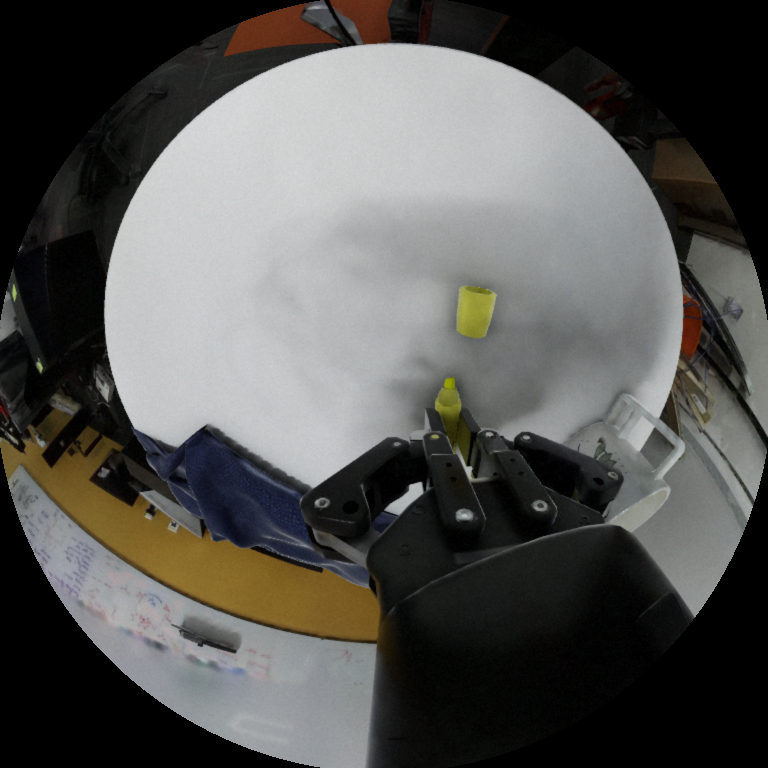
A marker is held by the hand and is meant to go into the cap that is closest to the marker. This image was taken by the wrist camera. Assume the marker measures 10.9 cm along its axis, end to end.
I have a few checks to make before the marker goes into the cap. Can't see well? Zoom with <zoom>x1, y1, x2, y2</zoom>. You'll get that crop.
<zoom>380, 300, 540, 460</zoom>
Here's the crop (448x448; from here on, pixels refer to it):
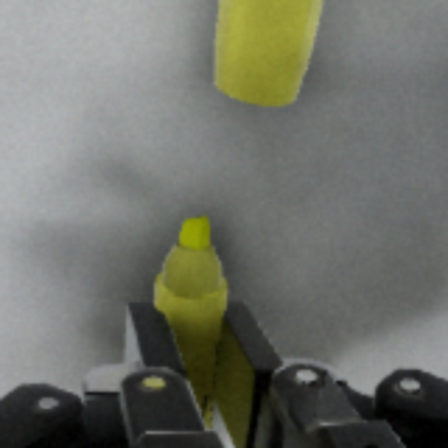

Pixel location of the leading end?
(198, 214)

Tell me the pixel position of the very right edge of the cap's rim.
(292, 97)

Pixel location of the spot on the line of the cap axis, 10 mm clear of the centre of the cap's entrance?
(246, 135)

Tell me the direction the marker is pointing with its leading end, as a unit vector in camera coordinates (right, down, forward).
[-0.03, -0.92, -0.38]

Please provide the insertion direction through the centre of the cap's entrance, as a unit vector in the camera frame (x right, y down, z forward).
[0.04, -0.83, -0.55]

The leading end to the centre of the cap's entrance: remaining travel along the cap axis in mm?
29.1 mm

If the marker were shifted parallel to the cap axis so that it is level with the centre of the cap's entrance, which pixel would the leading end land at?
(221, 85)

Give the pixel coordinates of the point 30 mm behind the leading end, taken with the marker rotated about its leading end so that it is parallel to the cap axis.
(175, 324)

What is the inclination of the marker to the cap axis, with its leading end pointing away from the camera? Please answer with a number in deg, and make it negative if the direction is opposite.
9

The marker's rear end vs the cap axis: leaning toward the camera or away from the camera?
Toward

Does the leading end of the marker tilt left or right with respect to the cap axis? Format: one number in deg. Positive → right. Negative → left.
-7

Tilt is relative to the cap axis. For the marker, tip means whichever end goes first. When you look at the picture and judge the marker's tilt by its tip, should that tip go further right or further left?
The tip should go further right.

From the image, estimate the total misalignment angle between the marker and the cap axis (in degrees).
12°
